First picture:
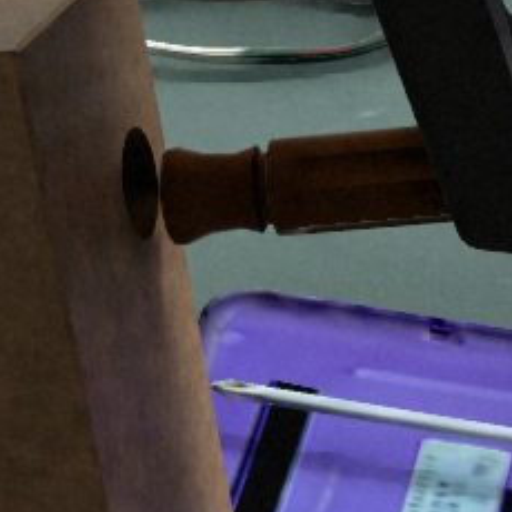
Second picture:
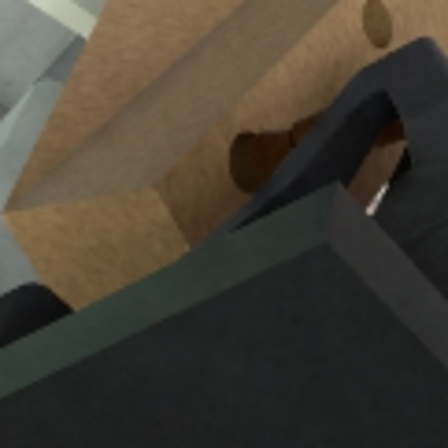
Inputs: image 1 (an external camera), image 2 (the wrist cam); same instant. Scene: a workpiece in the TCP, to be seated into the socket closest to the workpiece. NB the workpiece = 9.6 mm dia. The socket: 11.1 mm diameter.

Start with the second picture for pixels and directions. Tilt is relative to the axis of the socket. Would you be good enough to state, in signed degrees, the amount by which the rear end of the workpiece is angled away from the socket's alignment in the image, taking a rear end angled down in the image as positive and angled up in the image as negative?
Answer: -7.2°

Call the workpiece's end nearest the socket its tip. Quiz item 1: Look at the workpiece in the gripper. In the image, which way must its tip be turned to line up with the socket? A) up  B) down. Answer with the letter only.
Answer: A

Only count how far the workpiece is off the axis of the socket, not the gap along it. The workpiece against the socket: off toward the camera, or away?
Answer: away
